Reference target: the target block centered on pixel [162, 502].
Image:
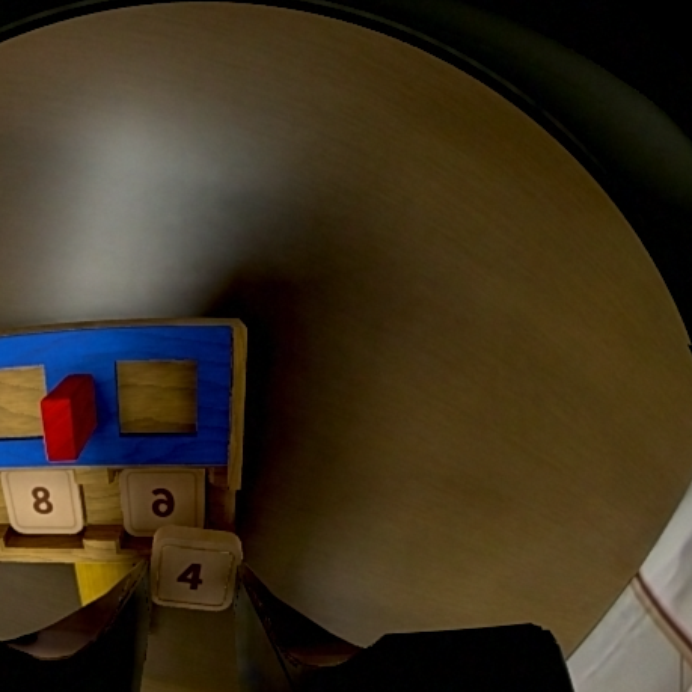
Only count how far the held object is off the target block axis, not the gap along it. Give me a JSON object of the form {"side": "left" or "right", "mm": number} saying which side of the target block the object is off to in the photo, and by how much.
{"side": "right", "mm": 11.7}
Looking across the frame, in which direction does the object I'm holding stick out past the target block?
To the right.
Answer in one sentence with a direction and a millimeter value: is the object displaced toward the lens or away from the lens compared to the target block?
It is displaced 16.4 mm away from the lens.
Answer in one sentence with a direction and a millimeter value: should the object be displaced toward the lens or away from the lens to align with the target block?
It should be displaced 16.4 mm toward the lens.
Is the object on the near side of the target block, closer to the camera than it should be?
No
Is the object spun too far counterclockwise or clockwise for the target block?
Clockwise
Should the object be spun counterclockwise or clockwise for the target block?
Counterclockwise
